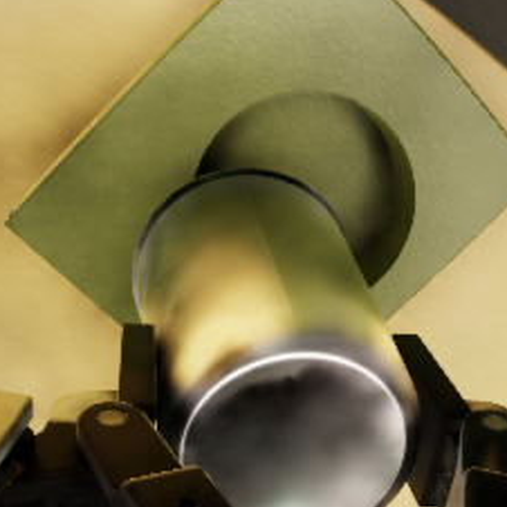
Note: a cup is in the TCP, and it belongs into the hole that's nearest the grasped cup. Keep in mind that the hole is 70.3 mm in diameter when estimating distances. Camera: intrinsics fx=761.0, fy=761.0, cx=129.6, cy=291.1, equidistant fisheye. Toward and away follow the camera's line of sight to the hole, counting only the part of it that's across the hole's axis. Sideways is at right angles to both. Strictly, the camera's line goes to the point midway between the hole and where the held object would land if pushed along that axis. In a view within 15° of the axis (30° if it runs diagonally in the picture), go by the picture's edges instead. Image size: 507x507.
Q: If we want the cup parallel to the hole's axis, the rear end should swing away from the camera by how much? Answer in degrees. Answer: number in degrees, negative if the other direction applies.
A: -1
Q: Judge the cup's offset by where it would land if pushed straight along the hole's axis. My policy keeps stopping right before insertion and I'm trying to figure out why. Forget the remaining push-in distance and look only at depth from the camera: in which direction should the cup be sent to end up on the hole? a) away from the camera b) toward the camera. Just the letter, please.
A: b
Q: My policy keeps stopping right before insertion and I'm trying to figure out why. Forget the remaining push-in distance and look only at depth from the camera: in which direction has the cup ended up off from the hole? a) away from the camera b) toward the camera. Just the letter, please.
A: a
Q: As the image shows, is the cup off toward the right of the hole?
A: No
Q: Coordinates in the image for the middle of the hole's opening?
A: (306, 205)
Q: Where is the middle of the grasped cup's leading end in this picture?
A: (243, 276)
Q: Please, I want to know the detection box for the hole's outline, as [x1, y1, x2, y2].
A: [190, 90, 414, 312]
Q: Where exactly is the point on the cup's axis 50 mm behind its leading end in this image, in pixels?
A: (267, 355)
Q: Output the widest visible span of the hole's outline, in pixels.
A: 229 px
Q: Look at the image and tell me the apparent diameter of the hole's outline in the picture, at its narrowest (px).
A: 218 px
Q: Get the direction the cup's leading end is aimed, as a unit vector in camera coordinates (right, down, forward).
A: [0.03, -0.38, 0.92]
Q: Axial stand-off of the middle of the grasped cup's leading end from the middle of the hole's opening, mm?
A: 12.8 mm
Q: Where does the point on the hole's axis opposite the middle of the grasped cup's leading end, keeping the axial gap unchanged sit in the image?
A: (314, 217)
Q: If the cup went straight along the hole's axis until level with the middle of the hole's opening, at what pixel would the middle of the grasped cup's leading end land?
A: (239, 261)
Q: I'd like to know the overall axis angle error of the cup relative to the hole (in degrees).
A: 1°
